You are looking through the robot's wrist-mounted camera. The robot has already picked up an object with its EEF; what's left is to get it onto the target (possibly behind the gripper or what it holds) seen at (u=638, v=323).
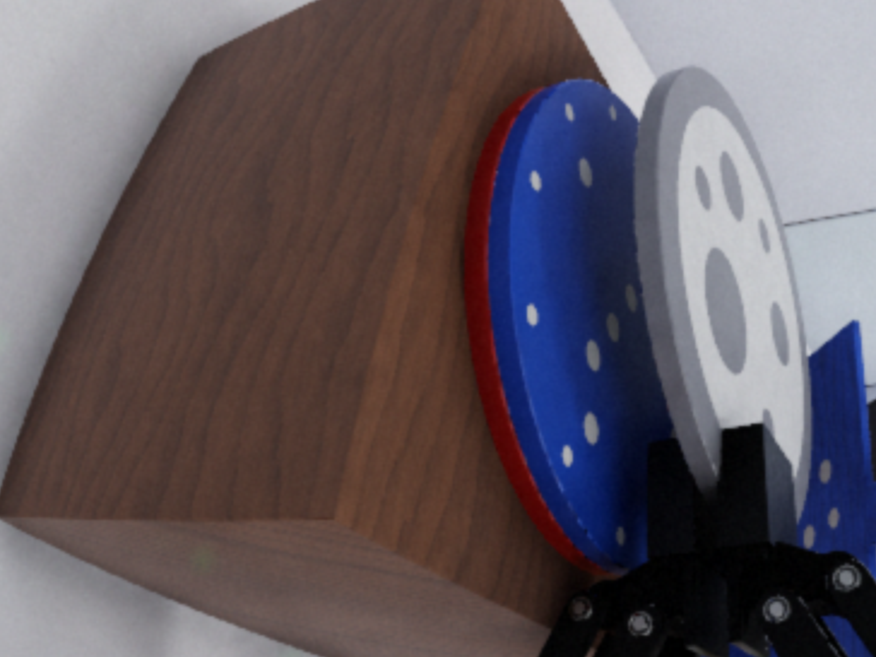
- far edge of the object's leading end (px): (783, 297)
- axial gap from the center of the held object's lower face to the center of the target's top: 15 mm
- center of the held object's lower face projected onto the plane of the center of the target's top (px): (657, 317)
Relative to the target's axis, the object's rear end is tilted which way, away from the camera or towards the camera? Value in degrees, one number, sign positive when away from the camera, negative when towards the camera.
-1
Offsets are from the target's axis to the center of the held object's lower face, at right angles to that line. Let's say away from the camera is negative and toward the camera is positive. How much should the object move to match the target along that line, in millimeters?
+11 mm
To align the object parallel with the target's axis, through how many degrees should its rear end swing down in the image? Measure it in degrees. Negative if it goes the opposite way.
1
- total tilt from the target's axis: 2°
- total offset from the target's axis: 11 mm
